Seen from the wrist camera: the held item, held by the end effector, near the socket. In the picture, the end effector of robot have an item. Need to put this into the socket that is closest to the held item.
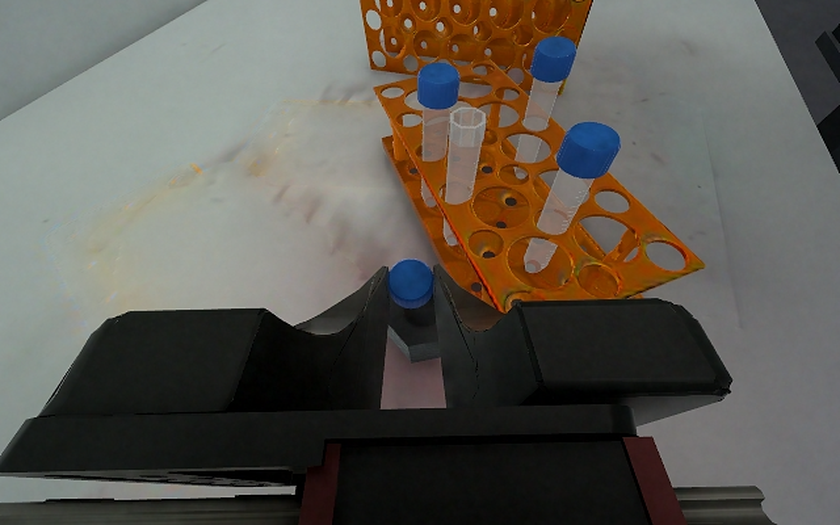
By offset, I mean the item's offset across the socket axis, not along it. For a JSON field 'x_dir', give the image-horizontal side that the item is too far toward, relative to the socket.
left
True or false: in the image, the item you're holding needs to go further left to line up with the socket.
False
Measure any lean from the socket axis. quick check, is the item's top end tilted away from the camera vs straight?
no
